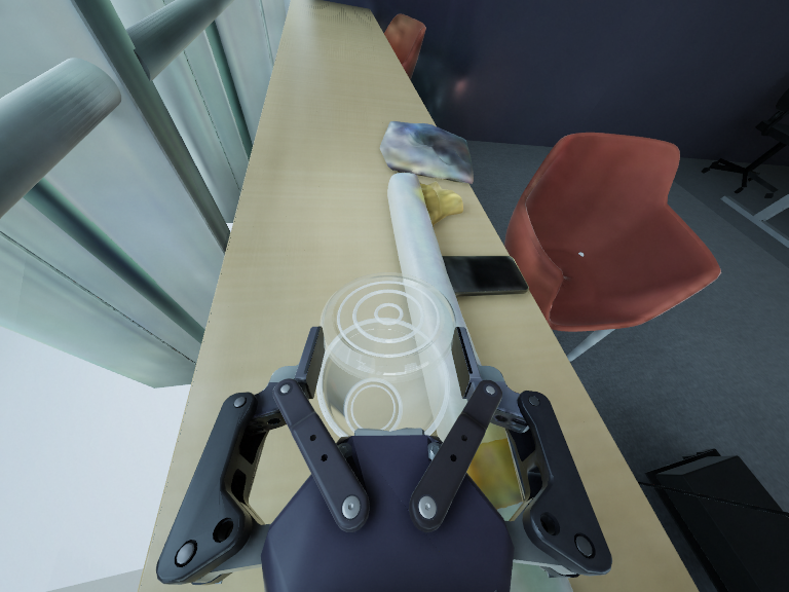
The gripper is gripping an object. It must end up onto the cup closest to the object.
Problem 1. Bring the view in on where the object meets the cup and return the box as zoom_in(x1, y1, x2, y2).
zoom_in(220, 200, 530, 510)
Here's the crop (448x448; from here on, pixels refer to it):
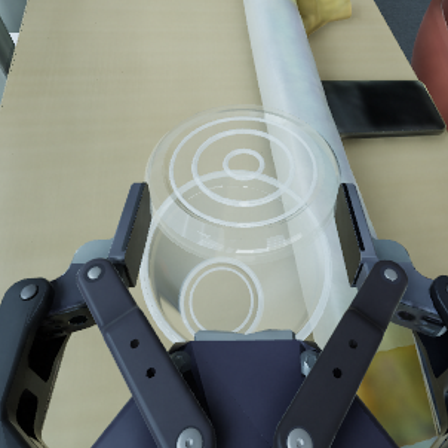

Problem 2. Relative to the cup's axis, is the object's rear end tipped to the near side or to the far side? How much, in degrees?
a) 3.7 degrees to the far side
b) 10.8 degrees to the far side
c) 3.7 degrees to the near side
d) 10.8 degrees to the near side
b

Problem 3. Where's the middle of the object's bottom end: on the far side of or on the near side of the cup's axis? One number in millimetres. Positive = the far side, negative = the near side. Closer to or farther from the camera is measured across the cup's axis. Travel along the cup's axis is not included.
33.5
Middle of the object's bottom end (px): (243, 174)
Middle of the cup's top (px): (239, 253)
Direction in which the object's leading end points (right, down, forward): [-0.02, 0.73, 0.68]
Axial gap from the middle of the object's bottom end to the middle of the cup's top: 14.8 mm
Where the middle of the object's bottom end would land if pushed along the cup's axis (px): (240, 188)
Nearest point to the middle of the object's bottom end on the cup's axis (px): (243, 243)
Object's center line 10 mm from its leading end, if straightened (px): (246, 164)
